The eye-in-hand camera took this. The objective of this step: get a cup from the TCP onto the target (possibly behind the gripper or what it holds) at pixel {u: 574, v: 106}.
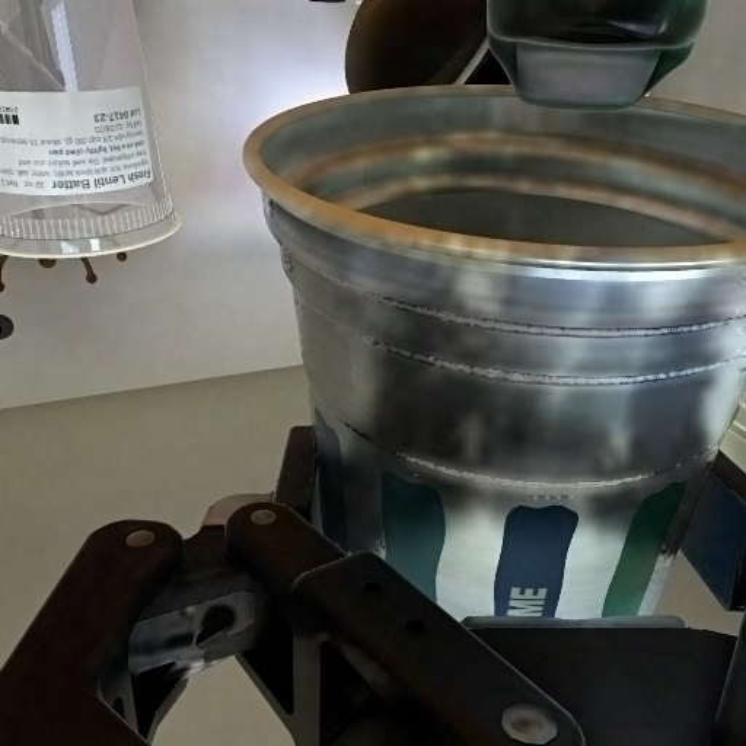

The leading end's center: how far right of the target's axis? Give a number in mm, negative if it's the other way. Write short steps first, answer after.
Leading end at x=540, y=138, target at x=574, y=106
Gap along the axis ≈ 5.5 mm
Pushed straight on, it lands at x=544, y=102
Its miss has a component of 29.7 px left
Scale that way ≈ 6.52 px/mm
Offset = 29.7 / 6.52 = 4.6 mm
Final answer: -4.6

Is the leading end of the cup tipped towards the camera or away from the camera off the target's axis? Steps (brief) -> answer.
Leading end at x=540, y=138
50 mm back along its center line: x=505, y=394
If it were straight, that would be at x=507, y=403
The difference has a component of 8.3 px away from the camera
At about 2.47 px/mm, that's 8.3 / 2.47 = 3.4 mm
Its tail end leans asin(3.4 / 50) = 4° that way, so its leading end points towards the camera
Final answer: towards
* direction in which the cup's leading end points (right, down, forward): [0.02, -0.85, -0.53]
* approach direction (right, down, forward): [0.02, -0.88, -0.47]
